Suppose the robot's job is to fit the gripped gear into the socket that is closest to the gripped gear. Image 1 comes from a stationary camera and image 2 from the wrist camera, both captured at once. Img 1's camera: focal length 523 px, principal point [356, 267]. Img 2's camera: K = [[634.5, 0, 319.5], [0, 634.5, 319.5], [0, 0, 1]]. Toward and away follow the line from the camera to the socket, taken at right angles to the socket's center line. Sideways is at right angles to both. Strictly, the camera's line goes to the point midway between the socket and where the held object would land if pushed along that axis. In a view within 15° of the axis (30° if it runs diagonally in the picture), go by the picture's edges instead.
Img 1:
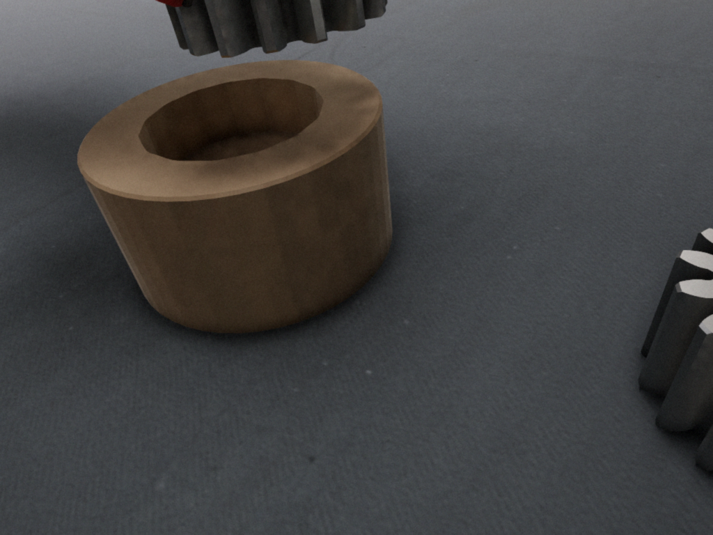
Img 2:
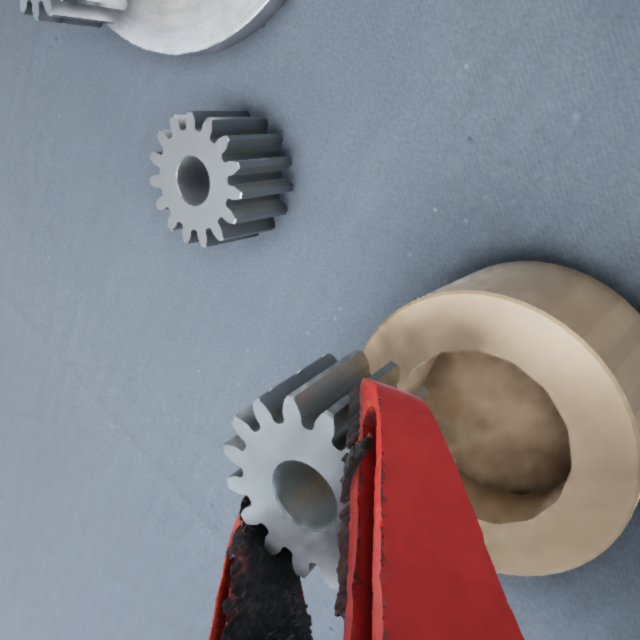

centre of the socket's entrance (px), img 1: [232, 114]
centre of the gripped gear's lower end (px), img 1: [284, 24]
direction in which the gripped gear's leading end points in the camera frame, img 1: [0.15, 0.79, 0.60]
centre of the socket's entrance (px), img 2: [475, 438]
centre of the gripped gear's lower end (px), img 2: [368, 437]
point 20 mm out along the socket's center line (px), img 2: [436, 475]
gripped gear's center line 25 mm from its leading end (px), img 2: [305, 495]
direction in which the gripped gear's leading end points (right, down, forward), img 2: [0.56, -0.31, 0.77]
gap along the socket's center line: 19.7 mm
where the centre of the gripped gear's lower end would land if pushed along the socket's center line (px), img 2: [411, 406]
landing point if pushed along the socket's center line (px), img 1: [301, 115]
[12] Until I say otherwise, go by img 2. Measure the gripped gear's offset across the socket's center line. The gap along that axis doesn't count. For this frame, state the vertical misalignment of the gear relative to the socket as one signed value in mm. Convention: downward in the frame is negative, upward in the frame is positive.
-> +15.3 mm
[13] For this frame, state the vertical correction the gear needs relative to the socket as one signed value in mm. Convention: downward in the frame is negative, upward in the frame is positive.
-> -15.3 mm
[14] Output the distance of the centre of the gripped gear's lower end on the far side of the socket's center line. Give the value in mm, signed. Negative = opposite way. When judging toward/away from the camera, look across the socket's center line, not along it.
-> 8.6
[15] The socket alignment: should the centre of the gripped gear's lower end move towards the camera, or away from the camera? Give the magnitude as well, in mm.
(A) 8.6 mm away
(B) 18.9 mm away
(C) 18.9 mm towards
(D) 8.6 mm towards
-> D
